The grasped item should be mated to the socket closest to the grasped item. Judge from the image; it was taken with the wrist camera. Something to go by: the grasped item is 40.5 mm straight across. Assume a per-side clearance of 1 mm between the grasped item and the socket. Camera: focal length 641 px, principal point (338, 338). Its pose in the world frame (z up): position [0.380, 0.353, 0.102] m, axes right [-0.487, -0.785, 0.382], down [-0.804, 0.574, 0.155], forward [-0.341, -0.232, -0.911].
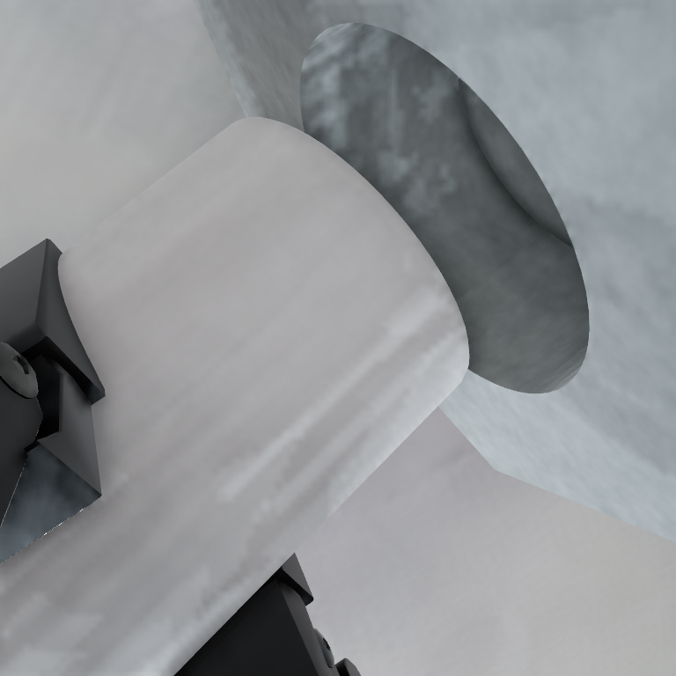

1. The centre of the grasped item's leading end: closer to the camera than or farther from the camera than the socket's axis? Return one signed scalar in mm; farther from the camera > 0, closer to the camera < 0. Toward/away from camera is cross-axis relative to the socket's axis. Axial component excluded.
+13.0
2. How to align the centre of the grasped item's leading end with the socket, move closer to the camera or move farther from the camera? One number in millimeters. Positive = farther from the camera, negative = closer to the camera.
-13.0
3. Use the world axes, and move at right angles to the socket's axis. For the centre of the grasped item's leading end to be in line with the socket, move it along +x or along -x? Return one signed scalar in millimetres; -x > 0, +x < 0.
-1.4
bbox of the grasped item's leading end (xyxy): [234, 110, 475, 380]
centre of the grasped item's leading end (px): (346, 258)
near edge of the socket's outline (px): (529, 160)
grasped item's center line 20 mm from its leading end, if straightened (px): (210, 353)
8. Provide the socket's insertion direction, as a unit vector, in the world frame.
[0.00, -1.00, 0.00]
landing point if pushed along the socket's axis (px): (374, 239)
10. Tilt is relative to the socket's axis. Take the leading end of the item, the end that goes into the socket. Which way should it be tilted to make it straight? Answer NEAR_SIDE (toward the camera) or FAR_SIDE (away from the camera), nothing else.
NEAR_SIDE
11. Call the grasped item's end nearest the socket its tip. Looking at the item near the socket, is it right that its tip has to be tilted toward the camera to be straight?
Yes
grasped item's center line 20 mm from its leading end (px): (222, 368)
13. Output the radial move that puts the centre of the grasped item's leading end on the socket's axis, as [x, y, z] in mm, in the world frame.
[1.4, 0.0, 13.2]
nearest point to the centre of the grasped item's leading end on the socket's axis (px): (390, 252)
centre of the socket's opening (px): (422, 229)
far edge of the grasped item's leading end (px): (310, 286)
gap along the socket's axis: 4.4 mm
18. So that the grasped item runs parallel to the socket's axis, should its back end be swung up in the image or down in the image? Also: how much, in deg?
6 degrees up
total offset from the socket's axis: 13.2 mm
